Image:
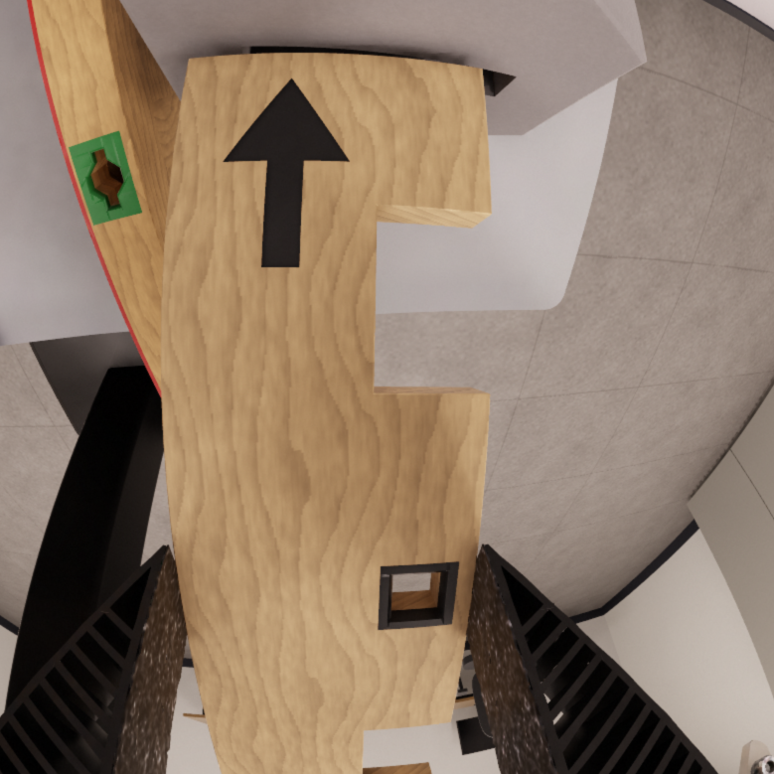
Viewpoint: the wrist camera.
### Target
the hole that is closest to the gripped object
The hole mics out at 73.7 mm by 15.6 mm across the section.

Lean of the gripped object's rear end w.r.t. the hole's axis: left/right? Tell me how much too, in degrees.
Right, 1°
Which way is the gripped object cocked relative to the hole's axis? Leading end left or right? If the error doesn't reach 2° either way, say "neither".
neither
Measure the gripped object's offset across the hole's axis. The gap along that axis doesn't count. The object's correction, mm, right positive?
12 mm
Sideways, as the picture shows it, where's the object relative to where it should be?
Too far left
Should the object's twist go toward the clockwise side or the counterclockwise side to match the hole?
clockwise
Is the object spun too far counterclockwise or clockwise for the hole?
Counterclockwise
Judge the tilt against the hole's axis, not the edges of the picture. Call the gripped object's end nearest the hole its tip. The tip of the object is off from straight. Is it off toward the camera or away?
away
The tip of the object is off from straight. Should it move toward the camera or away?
toward
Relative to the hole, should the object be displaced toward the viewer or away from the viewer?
Away from the viewer
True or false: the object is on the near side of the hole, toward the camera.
True
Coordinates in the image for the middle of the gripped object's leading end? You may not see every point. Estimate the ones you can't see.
(335, 67)
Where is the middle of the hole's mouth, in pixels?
(380, 66)
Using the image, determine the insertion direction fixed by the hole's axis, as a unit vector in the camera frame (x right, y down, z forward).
[0.03, -0.99, -0.17]
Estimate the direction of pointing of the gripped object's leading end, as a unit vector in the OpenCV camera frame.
[0.02, -1.00, -0.07]
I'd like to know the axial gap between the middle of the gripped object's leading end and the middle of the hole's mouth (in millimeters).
6 mm
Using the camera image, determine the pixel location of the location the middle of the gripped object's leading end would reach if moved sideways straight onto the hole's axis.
(380, 83)
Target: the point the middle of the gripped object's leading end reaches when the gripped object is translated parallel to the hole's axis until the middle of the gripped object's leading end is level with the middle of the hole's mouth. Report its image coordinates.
(336, 49)
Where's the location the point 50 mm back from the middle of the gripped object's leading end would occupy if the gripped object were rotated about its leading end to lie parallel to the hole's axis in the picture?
(327, 258)
